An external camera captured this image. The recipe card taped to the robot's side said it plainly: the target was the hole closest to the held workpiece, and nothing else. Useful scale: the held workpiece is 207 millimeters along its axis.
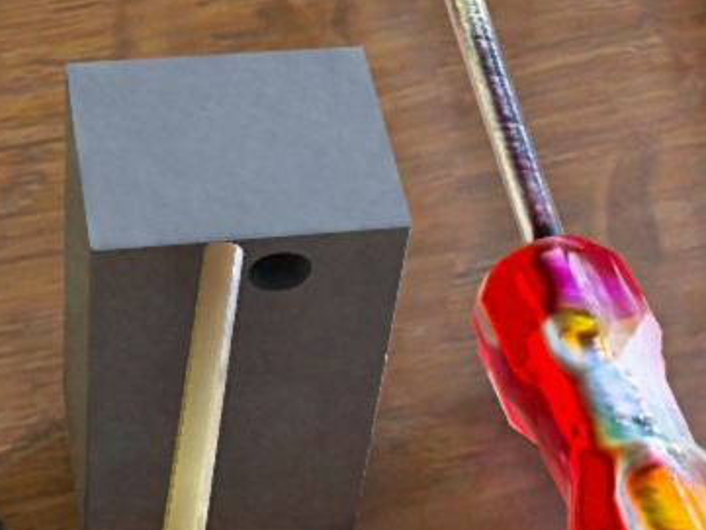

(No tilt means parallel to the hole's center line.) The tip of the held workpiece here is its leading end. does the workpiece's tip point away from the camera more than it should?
no

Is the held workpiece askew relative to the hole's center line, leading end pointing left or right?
Right

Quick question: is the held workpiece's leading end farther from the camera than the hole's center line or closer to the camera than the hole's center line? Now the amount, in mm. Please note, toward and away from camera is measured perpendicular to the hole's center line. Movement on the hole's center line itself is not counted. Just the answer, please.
10.2 mm closer

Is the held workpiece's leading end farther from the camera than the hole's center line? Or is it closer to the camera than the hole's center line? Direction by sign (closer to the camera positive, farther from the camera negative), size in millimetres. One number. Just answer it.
10.2
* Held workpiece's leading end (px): (224, 248)
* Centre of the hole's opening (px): (279, 271)
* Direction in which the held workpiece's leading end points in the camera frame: [0.15, -0.84, 0.52]
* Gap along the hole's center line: 3.1 mm
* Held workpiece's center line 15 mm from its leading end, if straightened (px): (244, 350)
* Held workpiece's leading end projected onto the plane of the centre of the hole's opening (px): (221, 228)
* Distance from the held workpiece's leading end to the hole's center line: 11.7 mm
